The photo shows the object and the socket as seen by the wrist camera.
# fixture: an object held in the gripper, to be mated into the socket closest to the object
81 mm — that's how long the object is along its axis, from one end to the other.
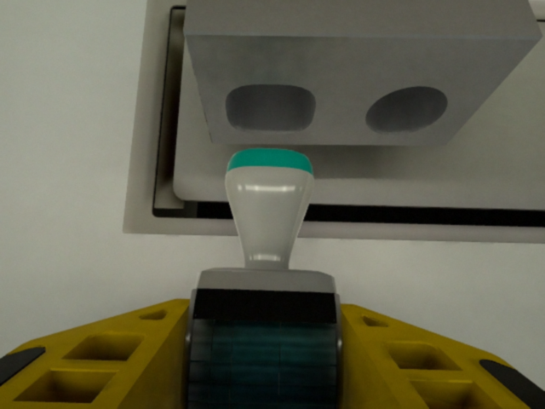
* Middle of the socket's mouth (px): (270, 112)
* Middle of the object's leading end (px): (270, 160)
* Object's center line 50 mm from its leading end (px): (264, 321)
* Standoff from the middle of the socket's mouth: 17.8 mm
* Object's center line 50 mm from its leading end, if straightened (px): (270, 322)
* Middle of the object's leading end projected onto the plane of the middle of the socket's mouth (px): (270, 115)
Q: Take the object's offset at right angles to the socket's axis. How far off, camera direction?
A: 1.9 mm too far from the camera.
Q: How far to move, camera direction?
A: 1.9 mm toward the camera.
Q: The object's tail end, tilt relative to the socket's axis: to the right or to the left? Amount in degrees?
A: Left, 2 deg
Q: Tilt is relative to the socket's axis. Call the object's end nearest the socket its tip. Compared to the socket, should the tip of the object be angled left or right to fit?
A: Left.
